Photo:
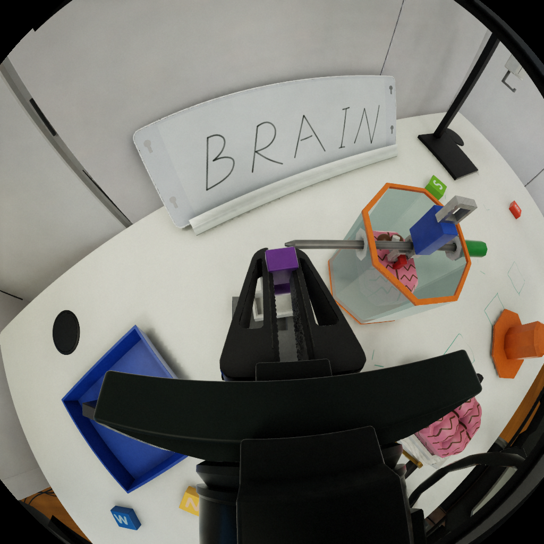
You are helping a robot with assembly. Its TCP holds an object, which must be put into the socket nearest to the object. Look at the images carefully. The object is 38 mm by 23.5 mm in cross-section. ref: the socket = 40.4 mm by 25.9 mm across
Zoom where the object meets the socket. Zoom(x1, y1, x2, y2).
zoom(220, 230, 360, 370)
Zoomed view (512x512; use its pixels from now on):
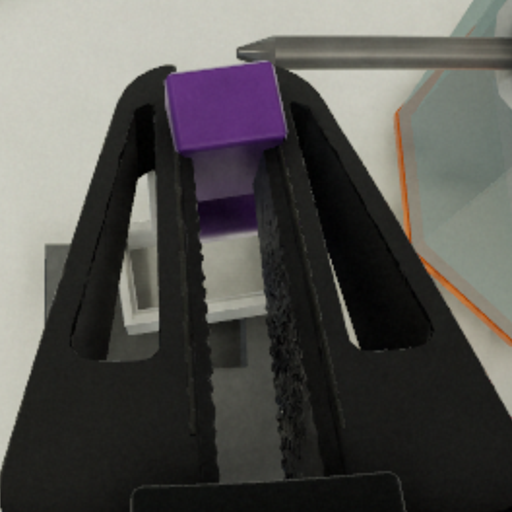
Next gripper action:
Twist the object 7 degrees clockwise, as seen from its back end. Shift the object 8.7 mm to the left and 8.9 mm toward the bottom of the picture. Then push it straight in.
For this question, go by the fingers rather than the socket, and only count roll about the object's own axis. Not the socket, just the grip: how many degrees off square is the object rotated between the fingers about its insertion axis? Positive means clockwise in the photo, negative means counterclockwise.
-7°
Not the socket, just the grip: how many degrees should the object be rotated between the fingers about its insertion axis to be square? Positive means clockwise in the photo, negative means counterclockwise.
7°
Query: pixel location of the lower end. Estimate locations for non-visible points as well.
[199, 276]
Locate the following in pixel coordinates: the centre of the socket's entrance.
[163, 317]
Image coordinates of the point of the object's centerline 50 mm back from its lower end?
[208, 222]
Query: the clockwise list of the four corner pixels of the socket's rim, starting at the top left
[81, 266], [243, 263], [247, 367], [81, 370]
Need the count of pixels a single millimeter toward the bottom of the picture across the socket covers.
4.0
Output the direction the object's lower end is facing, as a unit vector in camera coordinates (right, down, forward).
[-0.02, 0.34, 0.94]
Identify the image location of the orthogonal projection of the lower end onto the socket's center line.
[163, 313]
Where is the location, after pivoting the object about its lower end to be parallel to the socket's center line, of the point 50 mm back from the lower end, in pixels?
[210, 227]
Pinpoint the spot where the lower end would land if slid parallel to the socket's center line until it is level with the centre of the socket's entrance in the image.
[198, 281]
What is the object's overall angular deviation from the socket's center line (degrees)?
1 degree
